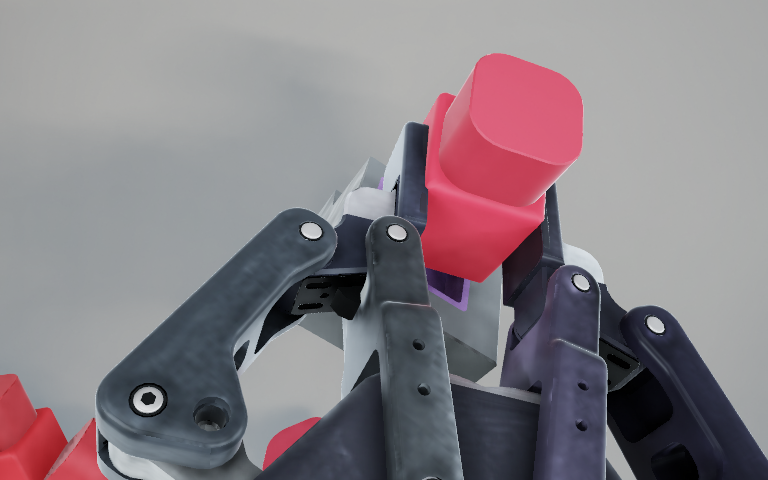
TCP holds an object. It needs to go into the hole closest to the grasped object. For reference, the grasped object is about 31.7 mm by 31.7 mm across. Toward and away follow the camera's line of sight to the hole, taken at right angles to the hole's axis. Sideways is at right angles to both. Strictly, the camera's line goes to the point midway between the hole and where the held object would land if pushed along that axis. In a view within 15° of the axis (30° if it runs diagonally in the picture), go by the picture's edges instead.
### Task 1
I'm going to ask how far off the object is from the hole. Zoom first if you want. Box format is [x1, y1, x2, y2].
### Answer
[290, 70, 640, 420]
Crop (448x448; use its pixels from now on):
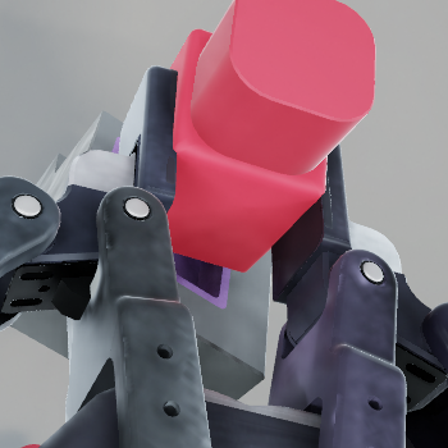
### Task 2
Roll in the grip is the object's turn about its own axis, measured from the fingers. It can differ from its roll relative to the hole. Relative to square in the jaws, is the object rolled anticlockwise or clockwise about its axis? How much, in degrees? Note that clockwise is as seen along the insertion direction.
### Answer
Clockwise, 1 degree
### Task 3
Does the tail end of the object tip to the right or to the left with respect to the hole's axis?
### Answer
Left
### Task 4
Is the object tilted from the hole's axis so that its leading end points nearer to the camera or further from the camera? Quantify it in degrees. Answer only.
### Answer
Further, 22 degrees
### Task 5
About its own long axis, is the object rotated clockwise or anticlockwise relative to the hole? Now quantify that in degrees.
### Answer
Anticlockwise, 10 degrees
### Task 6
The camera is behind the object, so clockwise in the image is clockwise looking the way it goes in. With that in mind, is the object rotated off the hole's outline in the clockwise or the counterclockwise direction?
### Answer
It's rotated off in the counterclockwise direction.
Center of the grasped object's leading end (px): [190, 196]
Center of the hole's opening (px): [169, 218]
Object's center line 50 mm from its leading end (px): [287, 71]
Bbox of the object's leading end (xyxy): [115, 122, 258, 274]
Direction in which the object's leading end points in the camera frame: [-0.29, 0.44, 0.85]
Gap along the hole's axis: 8.3 mm
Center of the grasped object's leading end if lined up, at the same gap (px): [189, 196]
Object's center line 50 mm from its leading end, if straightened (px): [335, 41]
